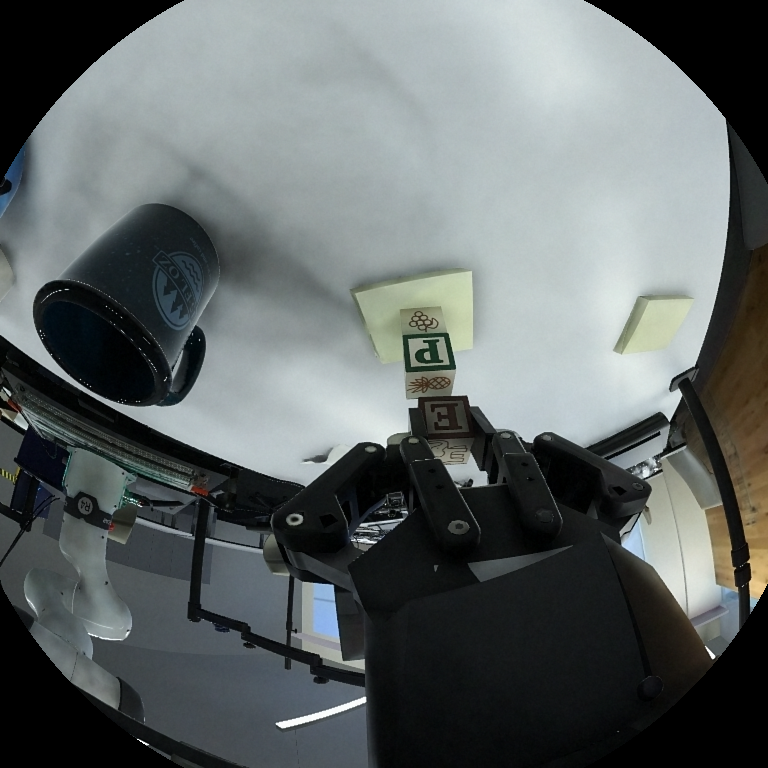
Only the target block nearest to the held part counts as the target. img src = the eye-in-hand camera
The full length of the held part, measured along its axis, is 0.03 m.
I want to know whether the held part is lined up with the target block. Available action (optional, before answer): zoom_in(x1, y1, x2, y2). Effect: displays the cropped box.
zoom_in(360, 350, 500, 490)
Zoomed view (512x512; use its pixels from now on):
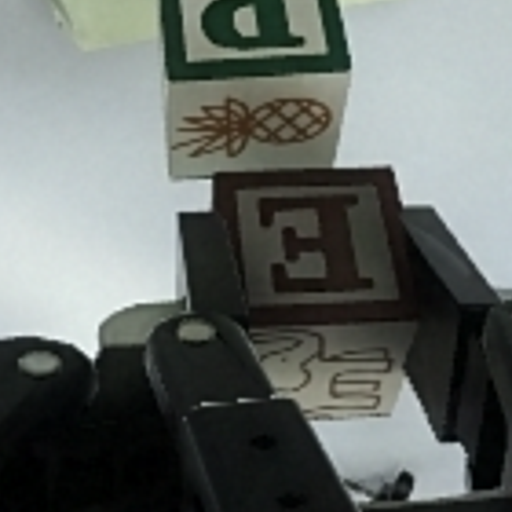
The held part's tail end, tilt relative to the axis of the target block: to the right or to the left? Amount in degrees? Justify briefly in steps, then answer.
Leading end at (295, 225)
20 mm back along its center line: (309, 324)
If it were straight, that would be at (310, 333)
The difference has a component of 0.1 px to the right
At about 6.27 px/mm, that's 0.1 / 6.27 = 0.0 mm
Its tail end leans asin(0.0 / 20) = 0° that way
Final answer: 0 degrees
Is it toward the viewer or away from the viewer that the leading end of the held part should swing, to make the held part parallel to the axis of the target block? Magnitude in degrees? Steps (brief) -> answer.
If it were straight, the held part would be seen about 61° from end-on
It's seen about 52° from end-on
Its tail end leans 61 - 52 = 9° toward the viewer, so its leading end points away from the viewer
Final answer: 9 degrees toward
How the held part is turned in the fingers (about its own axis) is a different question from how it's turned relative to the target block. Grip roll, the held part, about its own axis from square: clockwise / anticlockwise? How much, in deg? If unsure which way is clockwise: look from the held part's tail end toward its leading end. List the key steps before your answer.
Across its leading end, its midline runs from (208, 228) to (380, 222)
Square in the fingers, that would run from (208, 228) to (380, 223)
So it's rolled about 1° anticlockwise
Final answer: 1 degree anticlockwise
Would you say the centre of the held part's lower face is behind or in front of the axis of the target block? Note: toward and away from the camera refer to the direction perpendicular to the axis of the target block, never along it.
behind
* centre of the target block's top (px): (256, 129)
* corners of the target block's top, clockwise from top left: (165, 79), (355, 68), (334, 171), (167, 182)
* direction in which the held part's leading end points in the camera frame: [0.01, -0.72, 0.70]
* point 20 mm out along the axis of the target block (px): (270, 234)
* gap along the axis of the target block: 12.1 mm
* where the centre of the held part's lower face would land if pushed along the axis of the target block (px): (286, 166)
